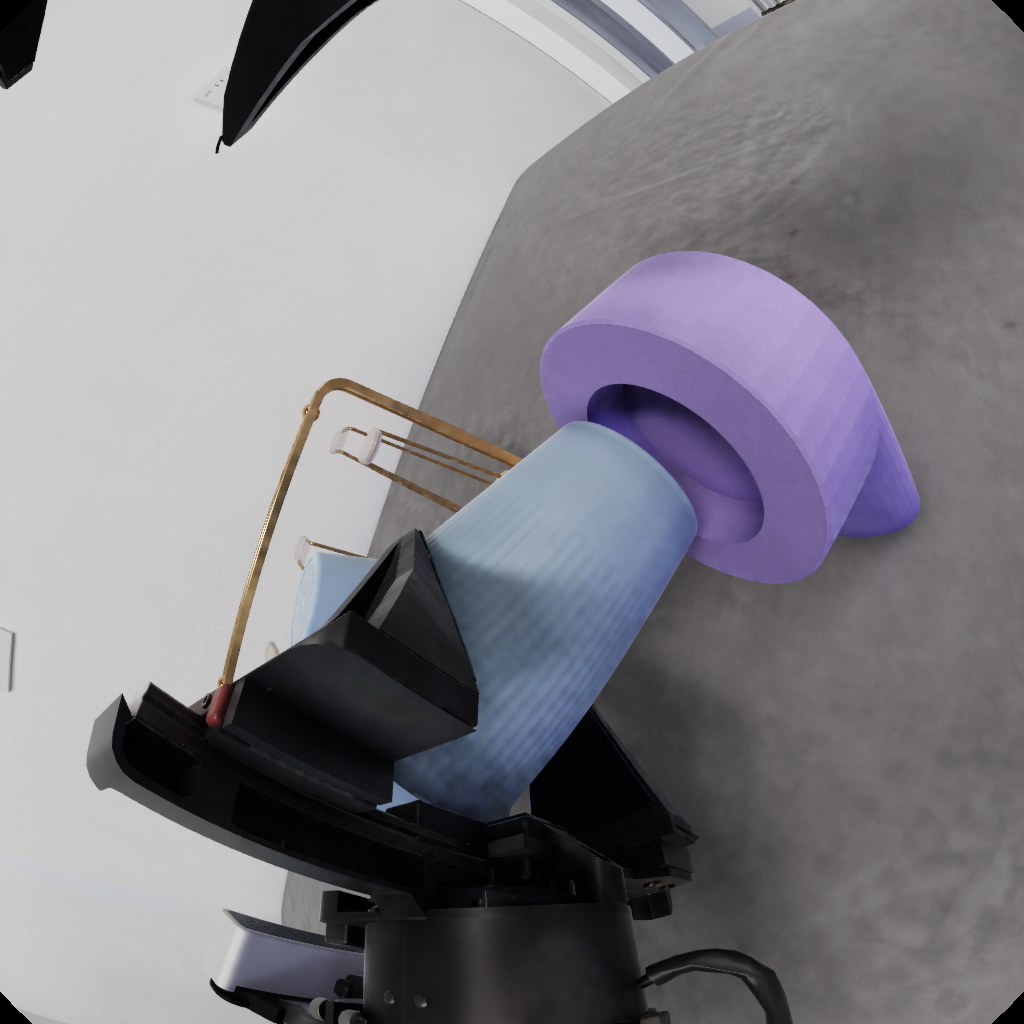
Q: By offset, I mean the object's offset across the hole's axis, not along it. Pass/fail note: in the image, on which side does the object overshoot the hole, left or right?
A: Left

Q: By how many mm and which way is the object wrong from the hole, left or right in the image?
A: 7.5 mm left

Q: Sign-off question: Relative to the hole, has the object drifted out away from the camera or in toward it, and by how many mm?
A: Out away from the camera, 24.4 mm
